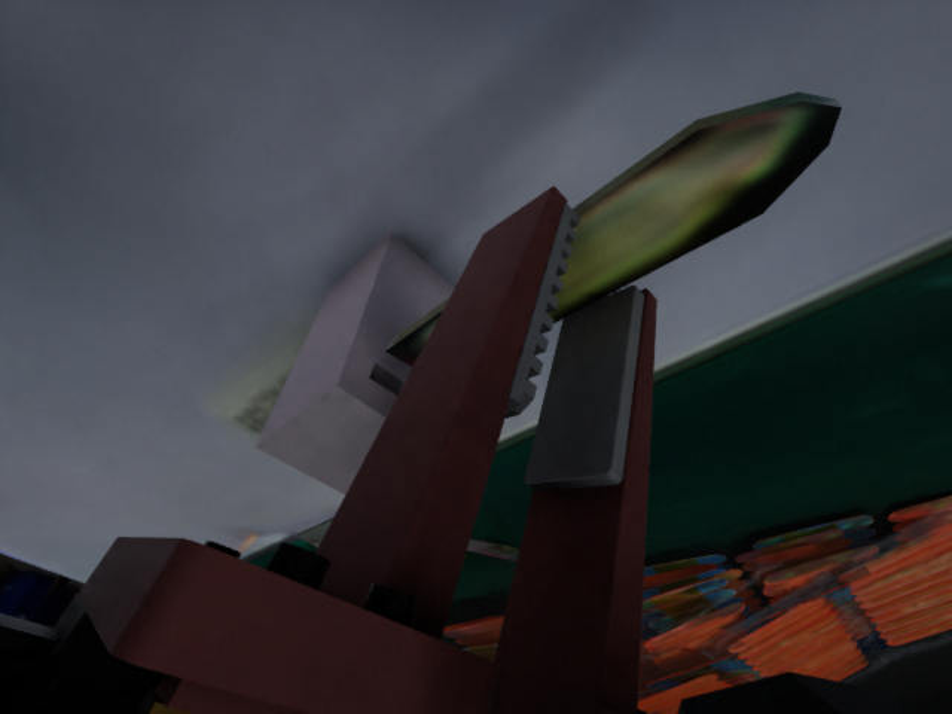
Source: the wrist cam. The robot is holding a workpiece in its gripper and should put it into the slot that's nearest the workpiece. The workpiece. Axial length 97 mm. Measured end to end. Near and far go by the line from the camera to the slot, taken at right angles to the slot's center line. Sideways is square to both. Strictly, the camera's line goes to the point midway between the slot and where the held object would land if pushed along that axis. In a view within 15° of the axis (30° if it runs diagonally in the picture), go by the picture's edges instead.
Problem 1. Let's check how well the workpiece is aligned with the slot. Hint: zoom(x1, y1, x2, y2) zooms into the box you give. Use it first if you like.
zoom(340, 150, 700, 510)
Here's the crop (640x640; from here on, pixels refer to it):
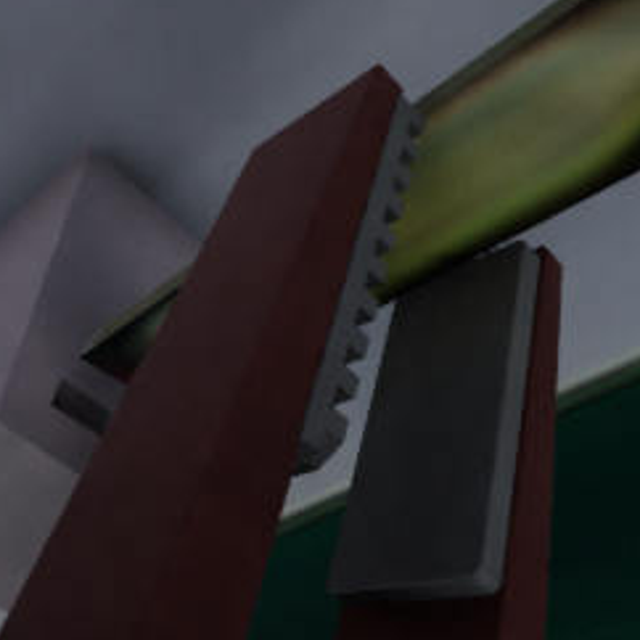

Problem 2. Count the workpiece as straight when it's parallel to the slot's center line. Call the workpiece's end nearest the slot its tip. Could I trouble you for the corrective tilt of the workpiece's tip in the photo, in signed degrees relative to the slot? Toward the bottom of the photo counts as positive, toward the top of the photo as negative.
+2°

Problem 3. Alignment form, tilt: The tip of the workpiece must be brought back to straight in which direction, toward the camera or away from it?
The tip must be brought back 10° toward the camera.

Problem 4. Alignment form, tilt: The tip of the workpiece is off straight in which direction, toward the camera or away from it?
The tip is off straight by 10° away from the camera.

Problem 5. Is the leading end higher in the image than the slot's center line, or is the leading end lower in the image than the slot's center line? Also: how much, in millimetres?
4 mm higher

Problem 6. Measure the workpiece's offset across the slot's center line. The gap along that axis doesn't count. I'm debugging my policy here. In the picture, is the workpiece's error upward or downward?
Upward
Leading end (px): (132, 379)
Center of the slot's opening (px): (106, 426)
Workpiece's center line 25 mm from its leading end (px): (248, 306)
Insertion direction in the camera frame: [-0.73, 0.48, 0.48]
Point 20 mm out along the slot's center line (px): (199, 363)
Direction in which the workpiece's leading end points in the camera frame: [-0.68, 0.39, 0.62]
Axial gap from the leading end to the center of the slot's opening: 9 mm
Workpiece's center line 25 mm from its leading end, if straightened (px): (257, 291)
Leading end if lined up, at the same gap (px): (145, 400)
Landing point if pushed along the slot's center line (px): (94, 406)
